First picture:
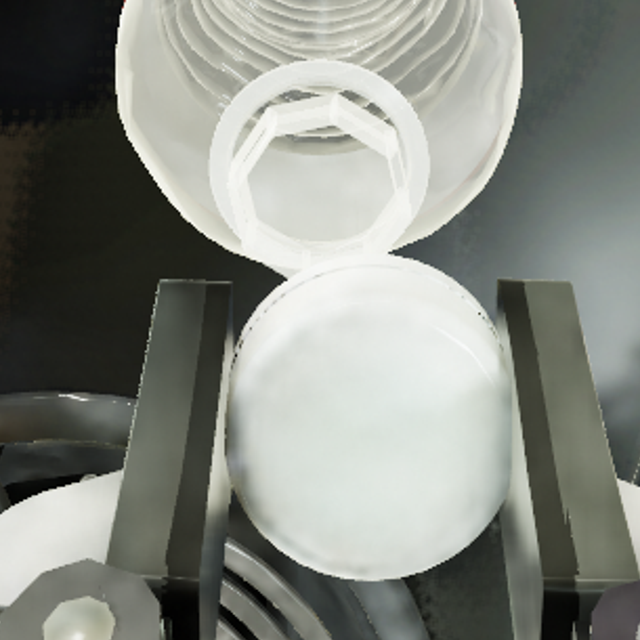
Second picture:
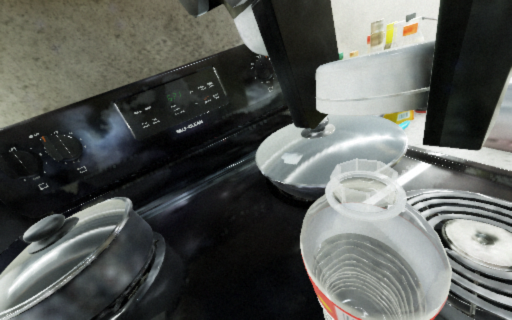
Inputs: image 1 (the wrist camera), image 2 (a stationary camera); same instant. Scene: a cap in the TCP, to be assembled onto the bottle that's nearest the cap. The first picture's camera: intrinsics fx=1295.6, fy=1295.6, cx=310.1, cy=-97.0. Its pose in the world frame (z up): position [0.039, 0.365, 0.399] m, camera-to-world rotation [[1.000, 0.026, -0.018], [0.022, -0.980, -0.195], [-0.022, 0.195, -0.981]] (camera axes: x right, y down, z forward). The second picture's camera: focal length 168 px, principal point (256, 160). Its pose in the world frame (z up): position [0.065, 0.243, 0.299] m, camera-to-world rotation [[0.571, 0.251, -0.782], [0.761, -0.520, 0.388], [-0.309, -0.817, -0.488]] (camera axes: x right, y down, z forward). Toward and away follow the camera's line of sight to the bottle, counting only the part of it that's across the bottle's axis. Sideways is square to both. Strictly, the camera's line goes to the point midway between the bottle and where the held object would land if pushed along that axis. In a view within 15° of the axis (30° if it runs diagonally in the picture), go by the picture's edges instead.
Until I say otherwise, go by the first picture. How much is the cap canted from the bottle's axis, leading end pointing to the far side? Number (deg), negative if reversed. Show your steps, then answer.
If it were straight, the cap would be seen about 32° from end-on
It's seen about 24° from end-on
Its rear end leans 32 - 24 = 8° to the near side, so its leading end points to the far side
=> 8
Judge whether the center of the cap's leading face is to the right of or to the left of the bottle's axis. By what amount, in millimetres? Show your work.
Leading end at (368, 388), bottle at (320, 202)
Gap along the axis ≈ 31.5 mm
Pushed straight on, it lands at (362, 246)
Its miss has a component of 42.5 px right
Scale that way ≈ 8.07 px/mm
Offset = 42.5 / 8.07 = 5.3 mm
=> Right, 5.3 mm
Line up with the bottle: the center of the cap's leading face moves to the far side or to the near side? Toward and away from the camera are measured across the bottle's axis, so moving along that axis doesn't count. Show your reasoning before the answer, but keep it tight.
The first picture: leading end at (368, 388), bottle at (320, 202)
The second picture: leading end at (372, 101), bottle at (362, 174)
Let g be the gap along the axis, d the offset away from the first picture's camera, and s the offset to the right in the first picture
s ≈ 5.3 mm
In the first picture it looks 18.1 mm out along the axis: 0.41 g + 0.91 d - 0.04 s = 18.1
In the second picture it looks 19.6 mm out along the axis: 0.77 g - 0.58 d - 0.26 s = 19.6
Solving: g = 31.7 mm, d = 5.9 mm
=> Near side
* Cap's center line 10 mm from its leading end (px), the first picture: (369, 434)
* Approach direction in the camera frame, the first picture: [0.02, -0.19, 0.98]
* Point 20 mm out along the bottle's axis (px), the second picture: (362, 128)
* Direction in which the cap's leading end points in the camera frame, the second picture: [0.21, 0.89, 0.41]
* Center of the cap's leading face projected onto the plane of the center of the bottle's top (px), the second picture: (369, 187)
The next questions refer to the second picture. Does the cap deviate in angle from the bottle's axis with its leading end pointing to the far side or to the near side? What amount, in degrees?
Near side, 8 degrees
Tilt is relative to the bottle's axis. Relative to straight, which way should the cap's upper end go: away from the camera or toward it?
Its upper end should go toward the camera.
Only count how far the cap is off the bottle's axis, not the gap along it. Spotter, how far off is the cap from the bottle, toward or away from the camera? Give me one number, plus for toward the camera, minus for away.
+7.5 mm
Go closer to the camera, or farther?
Farther.
